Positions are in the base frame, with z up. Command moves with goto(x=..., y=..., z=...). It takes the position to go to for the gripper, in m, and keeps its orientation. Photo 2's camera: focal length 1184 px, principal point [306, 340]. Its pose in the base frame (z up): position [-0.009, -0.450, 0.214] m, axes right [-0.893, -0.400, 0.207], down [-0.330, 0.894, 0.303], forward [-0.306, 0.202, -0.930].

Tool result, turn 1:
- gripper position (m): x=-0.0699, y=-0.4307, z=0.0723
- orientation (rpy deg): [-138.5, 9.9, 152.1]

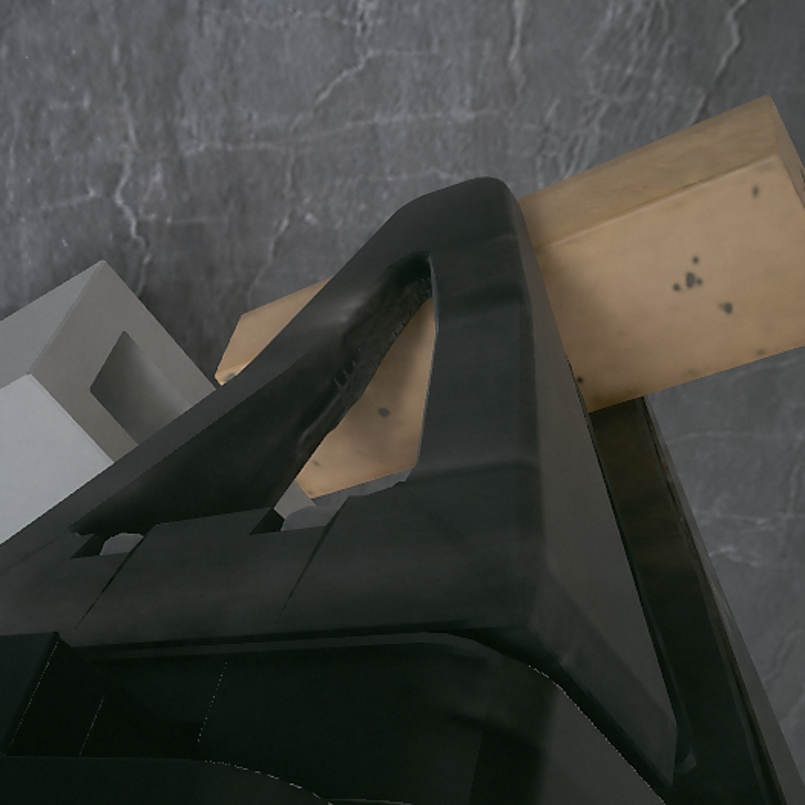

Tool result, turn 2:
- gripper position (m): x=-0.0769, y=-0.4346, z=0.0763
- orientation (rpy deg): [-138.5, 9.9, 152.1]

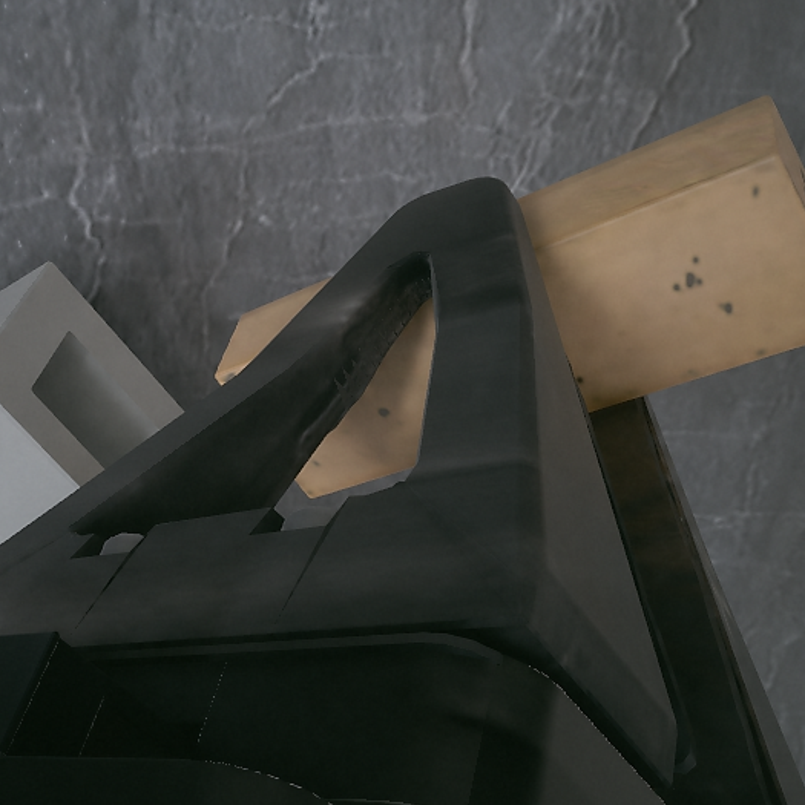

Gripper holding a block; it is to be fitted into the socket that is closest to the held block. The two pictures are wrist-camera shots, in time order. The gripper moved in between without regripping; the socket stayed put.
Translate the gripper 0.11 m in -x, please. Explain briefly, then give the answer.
Now at x=-0.0769, y=-0.4346, z=0.0763
Move by x=-0.1100, y=0.0000, z=0.0000
x: -0.0769 - 0.1100 = -0.1869
y: -0.4346 + 0.0000 = -0.4346
z: 0.0763 + 0.0000 = 0.0763
Answer: goto(x=-0.1869, y=-0.4346, z=0.0763)
